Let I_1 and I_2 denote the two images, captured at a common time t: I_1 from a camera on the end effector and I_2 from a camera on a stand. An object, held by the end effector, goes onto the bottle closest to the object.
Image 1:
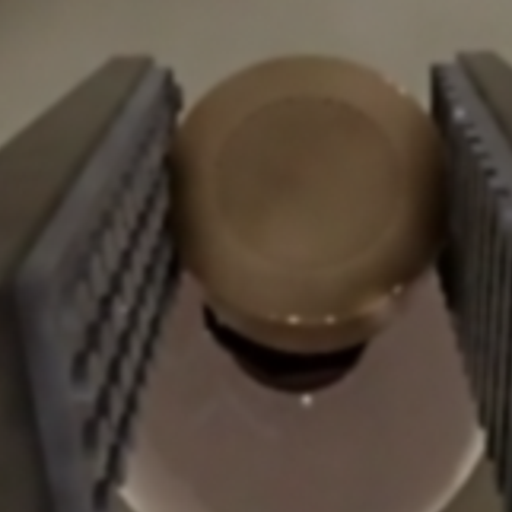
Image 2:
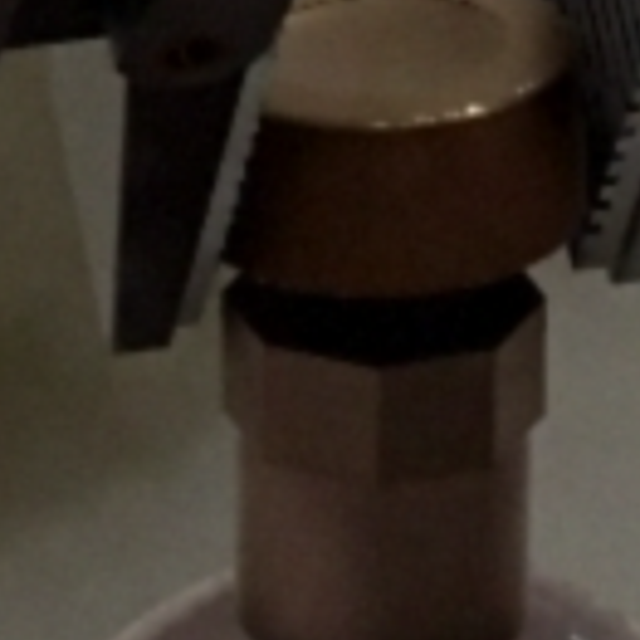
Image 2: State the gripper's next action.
Tilt the object's top 3 degrees to the right and 4 degrees nearer to the camera, pivoting on its leading end. Move the object 0.51 cm nearer to the camera. Then push it straight on.
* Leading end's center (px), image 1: (312, 228)
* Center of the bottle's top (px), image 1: (297, 277)
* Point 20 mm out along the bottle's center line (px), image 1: (296, 233)
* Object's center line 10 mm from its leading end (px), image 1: (309, 197)
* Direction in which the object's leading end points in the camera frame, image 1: [-0.07, 0.31, 0.95]
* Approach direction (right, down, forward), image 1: [-0.10, 0.24, 0.97]
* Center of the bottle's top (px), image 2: (383, 293)
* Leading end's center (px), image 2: (391, 221)
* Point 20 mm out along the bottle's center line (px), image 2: (384, 51)
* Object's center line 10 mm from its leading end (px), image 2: (385, 97)
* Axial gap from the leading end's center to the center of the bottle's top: 0.34 cm
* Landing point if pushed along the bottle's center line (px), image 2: (391, 261)
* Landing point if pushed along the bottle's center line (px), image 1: (311, 236)

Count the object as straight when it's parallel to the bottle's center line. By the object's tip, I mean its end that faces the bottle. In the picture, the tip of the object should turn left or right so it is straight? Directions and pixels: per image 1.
left

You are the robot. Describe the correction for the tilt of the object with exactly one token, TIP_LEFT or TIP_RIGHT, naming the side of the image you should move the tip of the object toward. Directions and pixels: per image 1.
TIP_LEFT
